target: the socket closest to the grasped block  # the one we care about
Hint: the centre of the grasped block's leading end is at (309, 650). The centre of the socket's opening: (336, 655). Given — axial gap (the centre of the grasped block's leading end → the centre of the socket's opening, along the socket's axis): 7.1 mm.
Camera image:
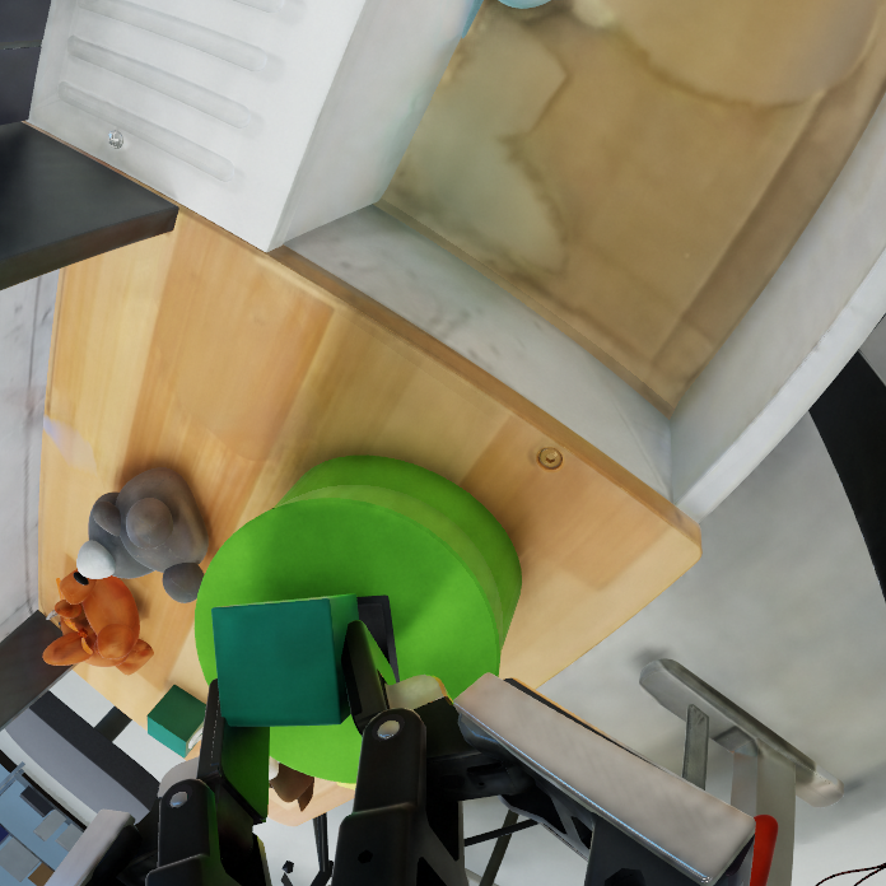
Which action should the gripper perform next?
Tilt the grasped block's back end 16.7 deg toward the bottom of the picture, pivoting on its leading end. Shift the grasped block 5 mm to the right and 4 mm toward the bottom of the picture. Then push it straight in.
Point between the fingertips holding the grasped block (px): (305, 675)
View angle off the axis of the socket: 29.9 deg
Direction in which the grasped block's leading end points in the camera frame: [0.32, 0.24, 0.92]
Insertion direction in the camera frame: [0.36, -0.04, 0.93]
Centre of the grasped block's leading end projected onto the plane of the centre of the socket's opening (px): (318, 640)
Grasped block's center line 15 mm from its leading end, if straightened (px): (290, 673)
